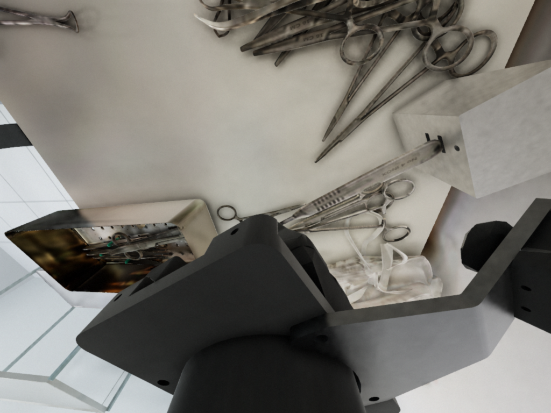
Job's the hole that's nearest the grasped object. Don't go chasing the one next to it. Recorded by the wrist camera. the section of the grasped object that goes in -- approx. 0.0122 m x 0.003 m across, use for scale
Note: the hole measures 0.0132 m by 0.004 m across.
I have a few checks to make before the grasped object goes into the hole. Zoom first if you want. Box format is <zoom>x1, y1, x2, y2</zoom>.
<zoom>380, 100, 480, 200</zoom>
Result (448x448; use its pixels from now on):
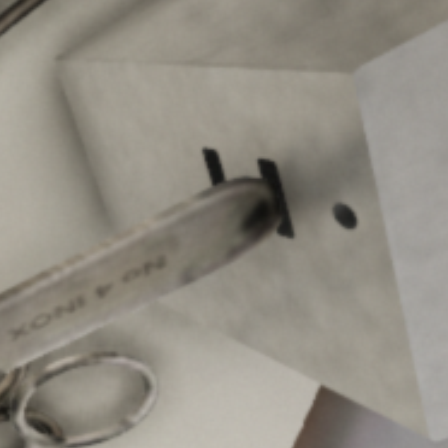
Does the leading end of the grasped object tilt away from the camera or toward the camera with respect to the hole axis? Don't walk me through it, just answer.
Away
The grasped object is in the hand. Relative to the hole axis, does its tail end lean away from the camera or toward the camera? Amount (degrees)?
Toward, 5 degrees
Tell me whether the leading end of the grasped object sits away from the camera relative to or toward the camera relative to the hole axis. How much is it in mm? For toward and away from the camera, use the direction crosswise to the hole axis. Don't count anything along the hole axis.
Toward, 2 mm
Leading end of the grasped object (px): (274, 199)
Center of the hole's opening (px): (276, 199)
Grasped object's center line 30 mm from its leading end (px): (58, 305)
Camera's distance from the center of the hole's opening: 16.2 cm
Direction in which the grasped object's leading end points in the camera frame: [0.85, -0.45, -0.29]
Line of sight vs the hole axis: 66 degrees
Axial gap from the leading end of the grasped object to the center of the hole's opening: 1 mm
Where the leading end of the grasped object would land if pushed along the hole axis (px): (283, 194)
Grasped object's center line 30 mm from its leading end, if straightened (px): (53, 308)
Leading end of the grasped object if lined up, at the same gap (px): (266, 203)
